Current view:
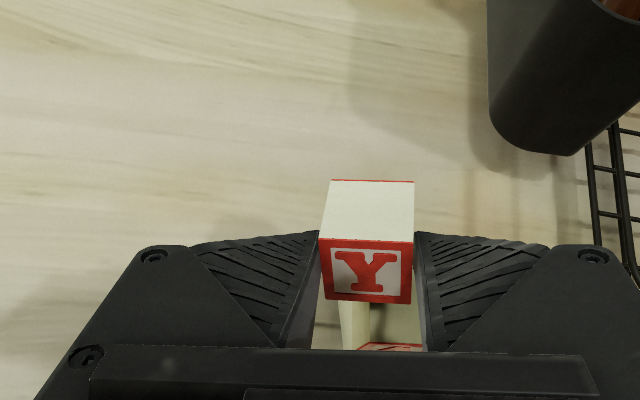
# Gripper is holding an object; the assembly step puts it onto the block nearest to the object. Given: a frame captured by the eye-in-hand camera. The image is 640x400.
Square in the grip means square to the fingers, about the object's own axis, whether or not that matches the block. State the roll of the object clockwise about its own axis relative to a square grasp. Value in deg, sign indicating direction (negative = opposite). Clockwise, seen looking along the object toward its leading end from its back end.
4

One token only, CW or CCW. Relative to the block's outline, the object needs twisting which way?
CCW

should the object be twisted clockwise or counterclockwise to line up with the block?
counterclockwise

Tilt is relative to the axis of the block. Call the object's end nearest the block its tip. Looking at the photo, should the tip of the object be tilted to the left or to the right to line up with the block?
To the left.

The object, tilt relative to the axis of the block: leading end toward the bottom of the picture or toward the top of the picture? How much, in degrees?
Down, 27°

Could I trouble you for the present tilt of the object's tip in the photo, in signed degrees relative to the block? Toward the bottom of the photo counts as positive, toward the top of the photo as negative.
+27°

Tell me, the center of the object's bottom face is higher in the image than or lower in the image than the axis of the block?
Higher

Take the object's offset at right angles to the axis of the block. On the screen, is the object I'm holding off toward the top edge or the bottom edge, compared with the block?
top
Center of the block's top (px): [406, 304]
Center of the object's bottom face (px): [370, 269]
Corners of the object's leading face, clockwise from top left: [335, 238], [412, 241], [411, 305], [325, 299]
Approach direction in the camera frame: [-0.17, 0.38, 0.91]
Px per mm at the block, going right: 2.5
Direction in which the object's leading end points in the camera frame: [0.08, 0.76, 0.65]
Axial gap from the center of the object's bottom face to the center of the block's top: 13.0 mm
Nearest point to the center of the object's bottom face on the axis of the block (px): [418, 297]
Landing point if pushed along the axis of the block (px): [362, 278]
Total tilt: 31°
